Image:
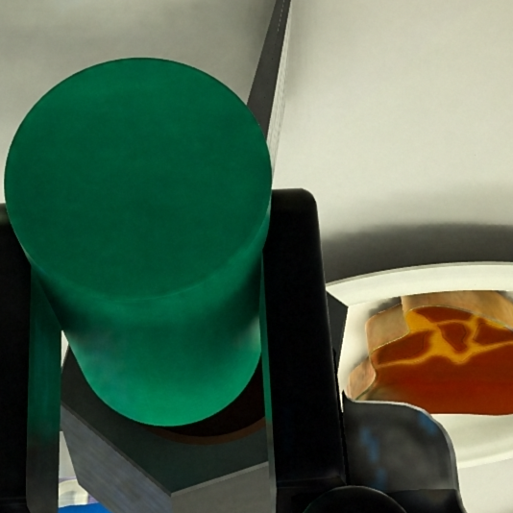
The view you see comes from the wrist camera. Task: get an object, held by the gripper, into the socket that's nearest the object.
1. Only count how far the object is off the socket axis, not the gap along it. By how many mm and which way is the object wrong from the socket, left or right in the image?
5.3 mm left
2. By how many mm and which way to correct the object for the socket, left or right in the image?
5.3 mm right
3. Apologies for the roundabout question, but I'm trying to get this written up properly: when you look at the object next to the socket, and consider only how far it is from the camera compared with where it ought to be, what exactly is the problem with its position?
It's too close to the camera
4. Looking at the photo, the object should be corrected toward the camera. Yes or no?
No
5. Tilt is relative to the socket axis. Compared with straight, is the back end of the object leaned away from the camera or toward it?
Toward the camera
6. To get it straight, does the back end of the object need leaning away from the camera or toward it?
Away from the camera
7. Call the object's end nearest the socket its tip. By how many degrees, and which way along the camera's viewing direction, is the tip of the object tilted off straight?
10.8° away from the camera
